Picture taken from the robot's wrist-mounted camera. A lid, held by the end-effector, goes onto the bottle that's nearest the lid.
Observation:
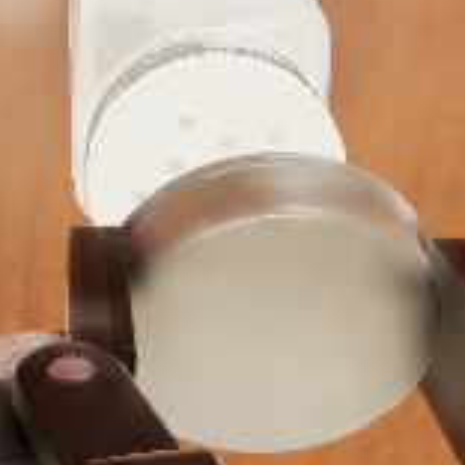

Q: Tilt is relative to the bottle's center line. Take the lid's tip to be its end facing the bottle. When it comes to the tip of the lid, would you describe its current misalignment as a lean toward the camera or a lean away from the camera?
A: Toward
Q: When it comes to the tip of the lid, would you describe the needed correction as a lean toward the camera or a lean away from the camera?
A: Away
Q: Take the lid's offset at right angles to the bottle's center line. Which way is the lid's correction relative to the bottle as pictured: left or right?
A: Left
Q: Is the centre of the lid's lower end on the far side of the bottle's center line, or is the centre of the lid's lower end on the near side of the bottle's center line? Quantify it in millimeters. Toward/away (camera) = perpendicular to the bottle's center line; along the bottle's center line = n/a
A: far side, 4.1 mm
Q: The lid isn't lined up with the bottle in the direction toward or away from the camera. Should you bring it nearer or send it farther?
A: Nearer
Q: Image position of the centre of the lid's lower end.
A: [261, 282]
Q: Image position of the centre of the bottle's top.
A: [217, 186]
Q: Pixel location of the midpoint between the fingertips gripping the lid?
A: [260, 294]
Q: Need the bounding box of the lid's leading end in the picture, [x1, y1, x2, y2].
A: [98, 148, 427, 397]
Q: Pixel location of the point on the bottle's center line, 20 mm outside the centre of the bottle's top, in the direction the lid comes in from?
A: [234, 251]
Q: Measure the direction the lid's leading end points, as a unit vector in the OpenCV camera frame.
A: [0.00, -0.56, 0.83]
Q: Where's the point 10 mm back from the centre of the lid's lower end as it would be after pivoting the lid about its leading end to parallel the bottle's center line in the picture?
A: [273, 322]
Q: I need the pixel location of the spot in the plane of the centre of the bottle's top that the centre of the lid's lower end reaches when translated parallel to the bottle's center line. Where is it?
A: [239, 205]
